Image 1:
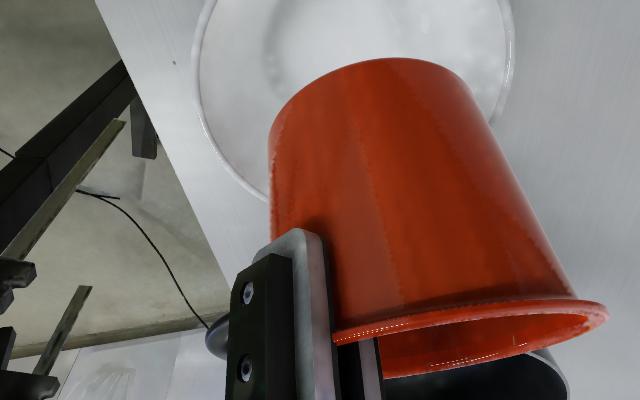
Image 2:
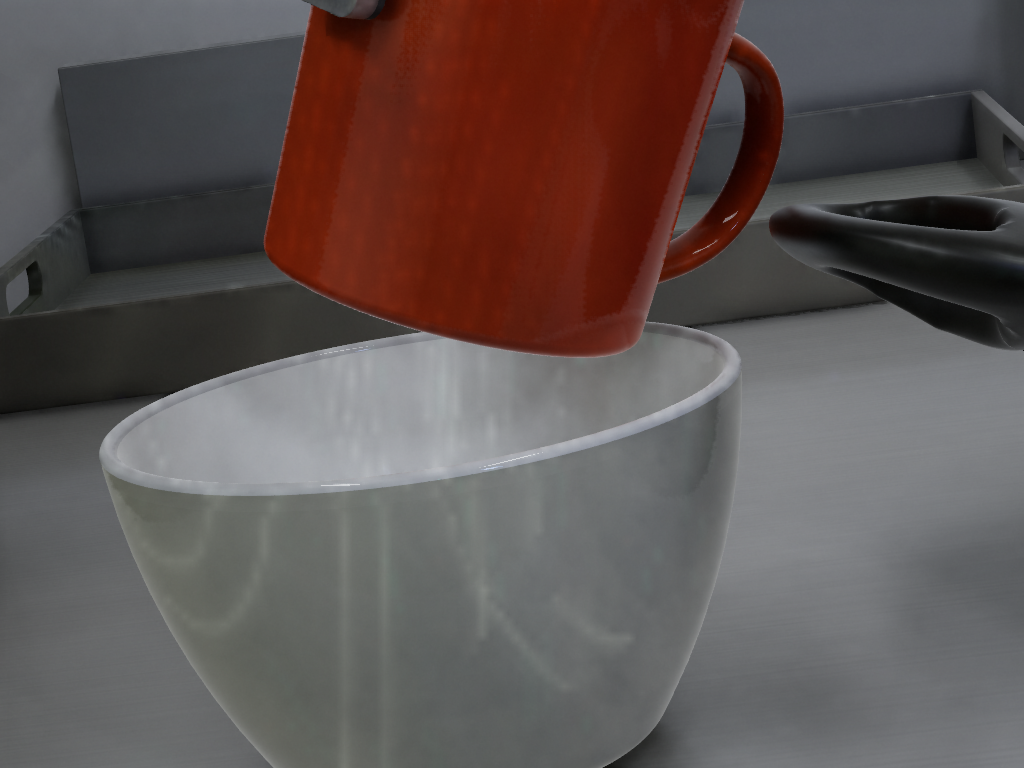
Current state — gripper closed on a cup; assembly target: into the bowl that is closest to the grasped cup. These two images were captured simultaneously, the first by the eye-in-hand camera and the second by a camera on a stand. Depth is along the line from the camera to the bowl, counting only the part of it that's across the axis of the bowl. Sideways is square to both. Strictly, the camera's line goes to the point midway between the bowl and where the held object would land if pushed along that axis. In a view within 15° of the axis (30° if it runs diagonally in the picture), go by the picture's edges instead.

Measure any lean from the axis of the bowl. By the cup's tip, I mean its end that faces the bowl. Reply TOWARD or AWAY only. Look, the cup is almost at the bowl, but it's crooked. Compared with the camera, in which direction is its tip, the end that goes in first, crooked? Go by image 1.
TOWARD
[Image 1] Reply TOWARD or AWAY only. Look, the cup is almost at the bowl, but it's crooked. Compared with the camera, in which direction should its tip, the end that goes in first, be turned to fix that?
AWAY
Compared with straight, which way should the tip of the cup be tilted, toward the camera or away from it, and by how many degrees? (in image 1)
Away from the camera, 21°
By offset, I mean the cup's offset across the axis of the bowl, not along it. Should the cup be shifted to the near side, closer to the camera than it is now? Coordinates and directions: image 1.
Yes
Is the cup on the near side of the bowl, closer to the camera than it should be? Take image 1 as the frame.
No
